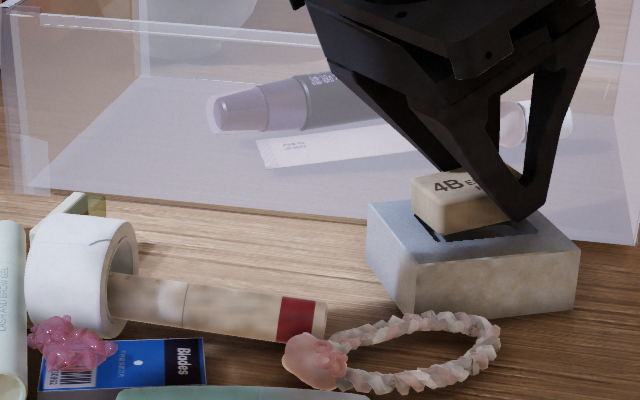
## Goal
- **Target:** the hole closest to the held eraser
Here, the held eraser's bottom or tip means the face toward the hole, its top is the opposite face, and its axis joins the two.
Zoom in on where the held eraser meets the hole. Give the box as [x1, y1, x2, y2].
[350, 80, 580, 310]
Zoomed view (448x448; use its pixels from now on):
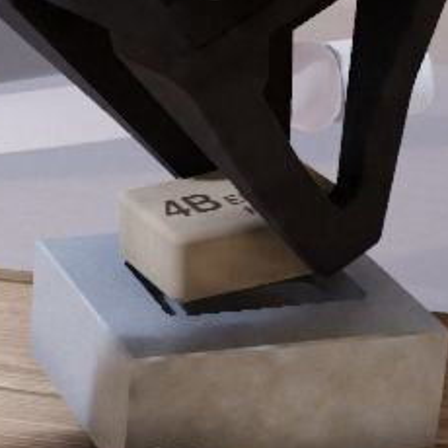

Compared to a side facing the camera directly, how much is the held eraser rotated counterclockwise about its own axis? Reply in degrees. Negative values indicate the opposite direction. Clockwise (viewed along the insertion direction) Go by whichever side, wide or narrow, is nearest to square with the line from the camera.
29

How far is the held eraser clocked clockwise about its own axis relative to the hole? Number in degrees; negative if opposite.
-6

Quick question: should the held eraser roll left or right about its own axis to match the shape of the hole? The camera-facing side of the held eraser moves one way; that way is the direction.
Left

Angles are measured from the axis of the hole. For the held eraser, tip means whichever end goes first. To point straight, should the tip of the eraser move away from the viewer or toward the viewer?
toward

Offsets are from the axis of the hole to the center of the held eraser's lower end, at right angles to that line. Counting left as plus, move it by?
-1.9 mm

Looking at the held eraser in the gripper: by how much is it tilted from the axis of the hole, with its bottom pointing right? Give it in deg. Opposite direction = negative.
4

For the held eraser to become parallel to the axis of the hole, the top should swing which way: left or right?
Right

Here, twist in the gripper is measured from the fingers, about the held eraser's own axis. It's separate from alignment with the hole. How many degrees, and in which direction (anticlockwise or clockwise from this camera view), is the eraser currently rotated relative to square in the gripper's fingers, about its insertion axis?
10°, clockwise

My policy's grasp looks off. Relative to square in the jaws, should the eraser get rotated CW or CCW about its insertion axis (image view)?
CCW

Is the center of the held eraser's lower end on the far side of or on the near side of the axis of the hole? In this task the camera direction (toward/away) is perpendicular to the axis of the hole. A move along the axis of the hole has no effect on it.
Far side
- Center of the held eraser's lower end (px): (235, 260)
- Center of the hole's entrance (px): (244, 278)
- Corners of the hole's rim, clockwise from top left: (120, 259), (313, 242), (372, 298), (169, 317)
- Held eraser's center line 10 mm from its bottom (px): (236, 211)
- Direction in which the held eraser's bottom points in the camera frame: [0.04, 0.90, 0.42]
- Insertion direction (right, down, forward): [-0.03, 0.92, 0.40]
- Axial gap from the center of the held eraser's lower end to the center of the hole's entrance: 2.7 mm
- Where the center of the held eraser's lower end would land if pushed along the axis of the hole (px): (234, 273)
